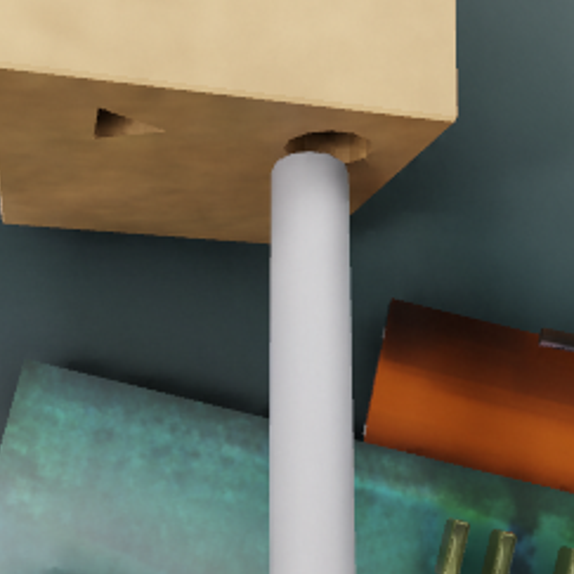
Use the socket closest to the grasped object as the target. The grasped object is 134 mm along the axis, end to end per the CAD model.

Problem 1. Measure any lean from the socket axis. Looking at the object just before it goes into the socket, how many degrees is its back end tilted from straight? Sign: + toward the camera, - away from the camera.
+9°

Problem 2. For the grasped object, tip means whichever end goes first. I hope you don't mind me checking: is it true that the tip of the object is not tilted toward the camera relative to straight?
Yes

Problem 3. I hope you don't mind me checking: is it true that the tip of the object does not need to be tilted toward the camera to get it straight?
No

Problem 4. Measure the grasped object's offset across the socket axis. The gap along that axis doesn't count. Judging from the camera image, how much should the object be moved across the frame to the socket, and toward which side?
2.5 mm toward the right

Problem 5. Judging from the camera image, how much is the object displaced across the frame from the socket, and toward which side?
2.5 mm toward the left

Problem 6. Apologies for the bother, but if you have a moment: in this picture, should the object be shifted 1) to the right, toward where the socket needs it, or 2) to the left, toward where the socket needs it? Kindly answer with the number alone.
1

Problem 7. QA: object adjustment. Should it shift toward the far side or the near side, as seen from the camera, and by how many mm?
Near side, 1.8 mm
